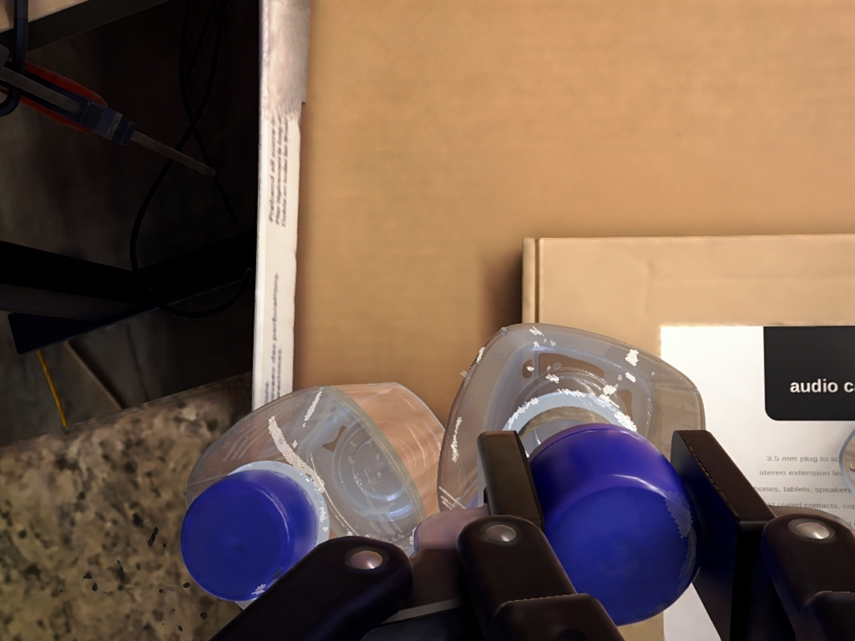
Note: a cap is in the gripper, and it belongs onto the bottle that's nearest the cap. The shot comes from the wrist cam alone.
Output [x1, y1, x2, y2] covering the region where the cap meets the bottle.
[430, 320, 680, 570]
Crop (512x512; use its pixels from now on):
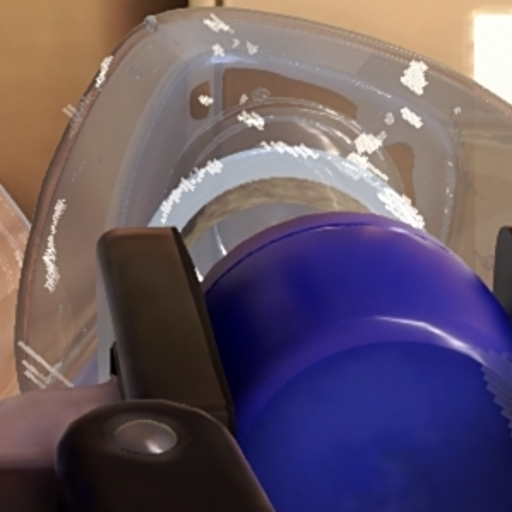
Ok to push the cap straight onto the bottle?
No. Swing the cap's tail end 10 deg left and 19 deg up in the image, pivoting on its leading end. Move the cap 3.9 mm left and 2.0 mm up in the image. Then slide it straight on.
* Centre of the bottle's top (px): (285, 321)
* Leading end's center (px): (330, 359)
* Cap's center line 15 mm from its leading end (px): (368, 441)
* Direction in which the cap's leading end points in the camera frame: [-0.03, -0.26, 0.96]
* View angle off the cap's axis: 29 deg
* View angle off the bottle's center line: 6 deg
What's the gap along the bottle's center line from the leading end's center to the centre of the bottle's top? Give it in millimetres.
Hard to tell from nearly end-on: about 0 to 15 mm. A look from the side would help.
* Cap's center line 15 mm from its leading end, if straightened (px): (336, 383)
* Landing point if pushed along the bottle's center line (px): (327, 343)
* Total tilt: 21 deg
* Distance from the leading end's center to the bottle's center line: 4.4 mm
